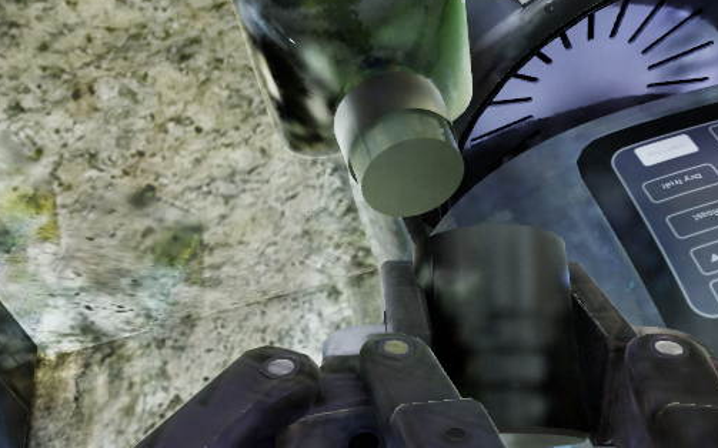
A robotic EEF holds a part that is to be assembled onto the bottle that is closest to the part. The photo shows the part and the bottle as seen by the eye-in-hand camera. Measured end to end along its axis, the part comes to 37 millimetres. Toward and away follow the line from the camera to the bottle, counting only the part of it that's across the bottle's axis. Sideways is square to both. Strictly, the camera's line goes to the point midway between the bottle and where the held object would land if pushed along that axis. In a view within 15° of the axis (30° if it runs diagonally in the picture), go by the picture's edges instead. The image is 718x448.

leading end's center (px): (487, 250)
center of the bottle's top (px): (412, 179)
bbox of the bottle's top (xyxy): [361, 137, 464, 217]
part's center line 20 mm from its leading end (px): (495, 347)
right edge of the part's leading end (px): (564, 244)
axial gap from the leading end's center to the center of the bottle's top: 39.9 mm
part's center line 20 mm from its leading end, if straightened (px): (522, 328)
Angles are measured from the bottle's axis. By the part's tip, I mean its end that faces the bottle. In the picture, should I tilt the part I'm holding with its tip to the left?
Yes
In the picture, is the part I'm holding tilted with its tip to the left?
No
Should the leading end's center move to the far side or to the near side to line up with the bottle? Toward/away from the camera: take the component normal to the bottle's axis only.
far side
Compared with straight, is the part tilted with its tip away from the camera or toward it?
It's tilted with its tip toward the camera.
